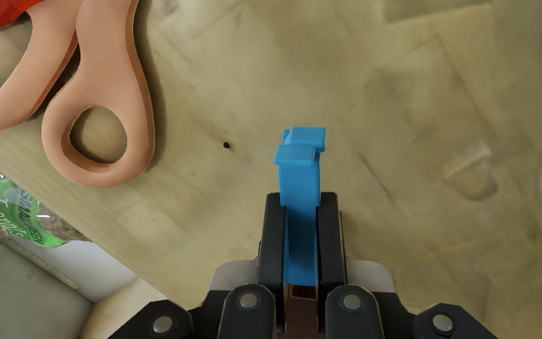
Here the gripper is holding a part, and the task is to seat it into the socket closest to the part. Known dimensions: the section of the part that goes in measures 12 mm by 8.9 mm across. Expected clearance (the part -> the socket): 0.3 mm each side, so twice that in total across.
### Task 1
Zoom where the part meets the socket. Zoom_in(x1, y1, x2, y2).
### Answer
zoom_in(200, 180, 350, 330)
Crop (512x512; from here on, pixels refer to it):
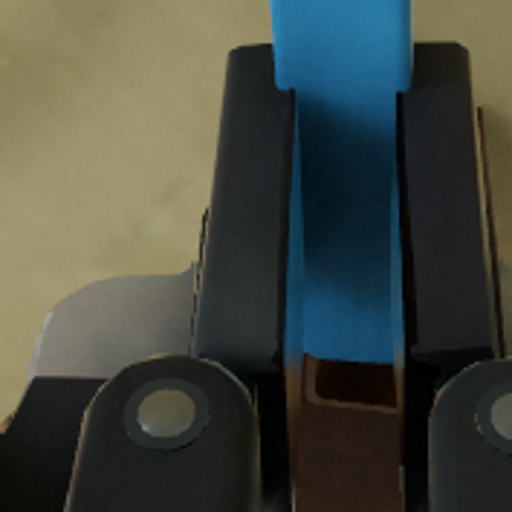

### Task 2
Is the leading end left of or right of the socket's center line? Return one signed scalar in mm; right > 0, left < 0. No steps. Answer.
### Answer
-3

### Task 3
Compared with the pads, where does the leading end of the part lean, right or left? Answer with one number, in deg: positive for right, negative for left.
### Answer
+1

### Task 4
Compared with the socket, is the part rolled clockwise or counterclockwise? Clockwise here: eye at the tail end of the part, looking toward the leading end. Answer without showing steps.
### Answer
Clockwise

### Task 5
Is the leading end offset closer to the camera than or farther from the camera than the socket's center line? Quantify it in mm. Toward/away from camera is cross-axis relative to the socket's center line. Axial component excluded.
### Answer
Closer, 2 mm

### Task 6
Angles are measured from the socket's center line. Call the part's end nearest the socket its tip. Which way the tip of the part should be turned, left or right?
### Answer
It should be turned to the left.

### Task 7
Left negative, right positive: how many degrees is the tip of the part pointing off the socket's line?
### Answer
11°

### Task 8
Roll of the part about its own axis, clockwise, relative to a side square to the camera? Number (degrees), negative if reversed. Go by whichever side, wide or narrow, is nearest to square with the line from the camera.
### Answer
+8

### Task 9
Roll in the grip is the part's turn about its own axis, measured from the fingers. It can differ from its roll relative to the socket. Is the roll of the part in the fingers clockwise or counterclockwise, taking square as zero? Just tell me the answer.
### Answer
Clockwise
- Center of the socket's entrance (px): (373, 368)
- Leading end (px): (358, 331)
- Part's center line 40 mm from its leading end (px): (345, 26)
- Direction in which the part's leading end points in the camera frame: [0.07, 0.81, 0.58]
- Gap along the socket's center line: 8 mm
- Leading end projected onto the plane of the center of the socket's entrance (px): (346, 379)
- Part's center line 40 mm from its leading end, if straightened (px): (431, 32)
